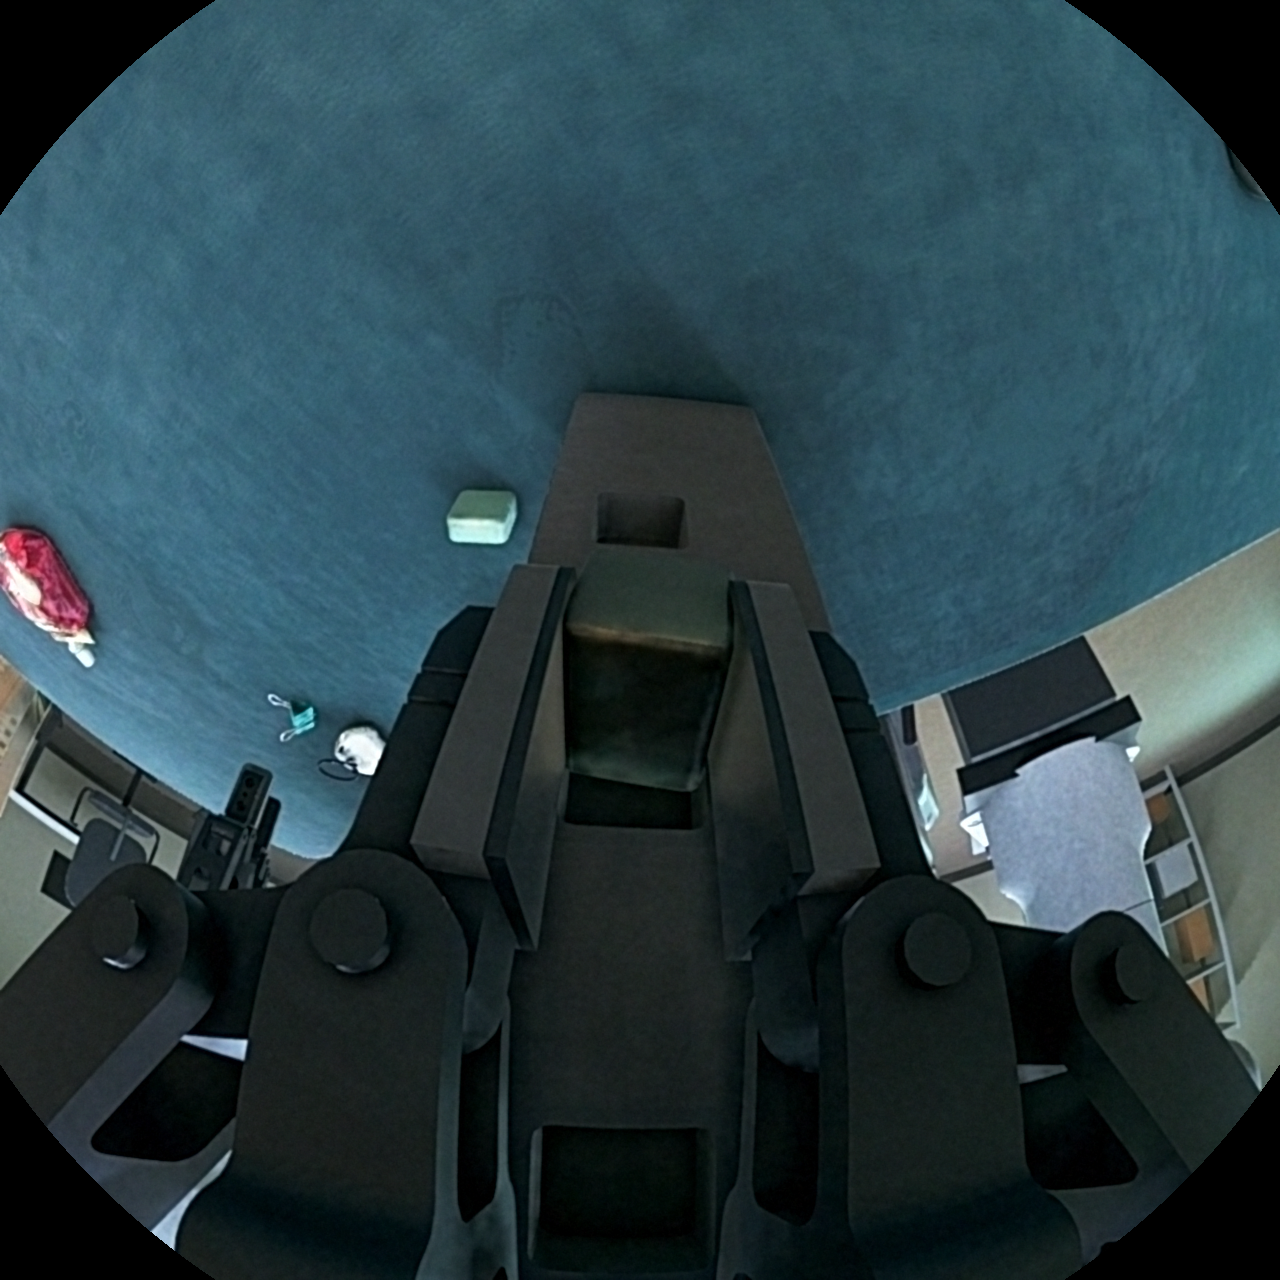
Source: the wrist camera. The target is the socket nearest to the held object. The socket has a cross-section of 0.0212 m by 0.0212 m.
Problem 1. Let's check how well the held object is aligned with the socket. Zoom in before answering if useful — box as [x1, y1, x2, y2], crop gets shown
[450, 580, 790, 920]
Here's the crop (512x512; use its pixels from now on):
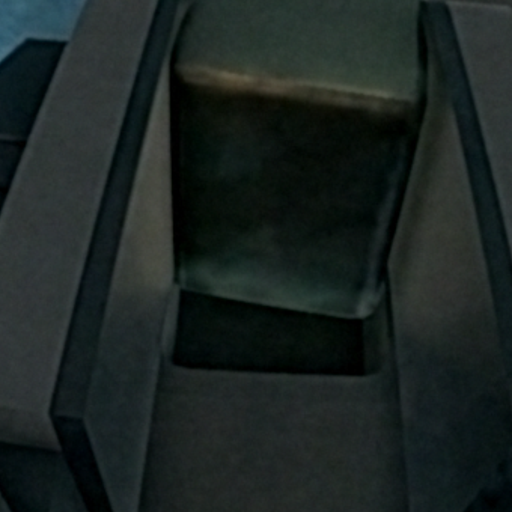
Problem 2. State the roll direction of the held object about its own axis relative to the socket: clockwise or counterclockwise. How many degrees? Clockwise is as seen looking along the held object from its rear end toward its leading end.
8 degrees clockwise
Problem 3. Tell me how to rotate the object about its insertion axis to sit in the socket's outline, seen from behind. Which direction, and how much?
Counterclockwise, 8 degrees
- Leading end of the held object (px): (283, 232)
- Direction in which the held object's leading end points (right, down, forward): [-0.08, 0.80, 0.59]
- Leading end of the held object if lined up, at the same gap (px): (283, 233)
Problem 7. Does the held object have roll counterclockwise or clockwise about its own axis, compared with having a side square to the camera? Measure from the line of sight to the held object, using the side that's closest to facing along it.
Clockwise
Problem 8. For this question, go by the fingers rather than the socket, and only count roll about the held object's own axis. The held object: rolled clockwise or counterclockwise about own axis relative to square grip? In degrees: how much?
7 degrees clockwise
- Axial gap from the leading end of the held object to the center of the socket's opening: 7.7 mm
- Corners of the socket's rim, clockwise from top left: (180, 180), (378, 191), (389, 377), (159, 366)
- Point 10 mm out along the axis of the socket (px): (285, 219)
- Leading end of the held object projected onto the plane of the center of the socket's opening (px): (277, 273)
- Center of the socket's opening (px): (277, 274)
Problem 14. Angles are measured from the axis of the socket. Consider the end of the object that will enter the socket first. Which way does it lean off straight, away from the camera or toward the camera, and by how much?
Toward the camera, 11°
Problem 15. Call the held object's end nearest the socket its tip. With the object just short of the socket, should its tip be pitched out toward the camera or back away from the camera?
Back away from the camera
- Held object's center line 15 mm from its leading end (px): (298, 101)
